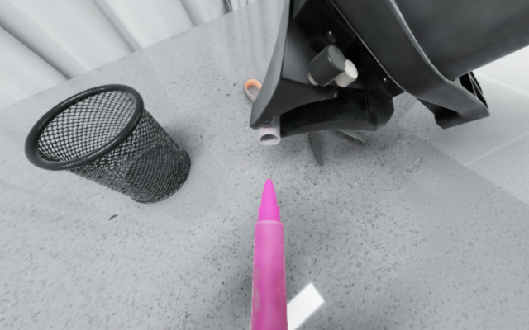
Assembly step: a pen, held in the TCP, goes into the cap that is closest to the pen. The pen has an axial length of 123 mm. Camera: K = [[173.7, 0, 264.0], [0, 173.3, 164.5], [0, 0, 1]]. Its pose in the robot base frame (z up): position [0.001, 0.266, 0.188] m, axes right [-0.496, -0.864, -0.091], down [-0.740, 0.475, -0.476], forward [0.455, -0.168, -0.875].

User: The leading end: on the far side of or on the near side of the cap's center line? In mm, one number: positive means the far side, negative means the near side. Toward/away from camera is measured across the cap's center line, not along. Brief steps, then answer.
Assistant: Leading end at (268, 178), cap at (269, 139)
Gap along the axis ≈ 30.0 mm
Pushed straight in, it lands at (268, 137)
Its miss has a component of 2.7 px to the near side
Scale that way ≈ 0.86 px/mm
Offset = 2.7 / 0.86 = 3.1 mm
=> -3.1
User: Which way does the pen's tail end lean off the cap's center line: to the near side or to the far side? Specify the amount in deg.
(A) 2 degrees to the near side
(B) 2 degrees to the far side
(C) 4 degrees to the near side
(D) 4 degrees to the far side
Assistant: A
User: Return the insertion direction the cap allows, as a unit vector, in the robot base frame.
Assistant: [0.86, -0.51, 0.04]
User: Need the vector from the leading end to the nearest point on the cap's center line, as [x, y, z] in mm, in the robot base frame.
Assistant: [0.1, -0.1, -3.2]
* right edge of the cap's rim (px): (278, 139)
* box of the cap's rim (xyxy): [259, 134, 278, 144]
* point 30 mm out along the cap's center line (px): (269, 180)
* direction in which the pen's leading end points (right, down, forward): [0.01, -0.88, 0.47]
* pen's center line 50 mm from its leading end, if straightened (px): (269, 279)
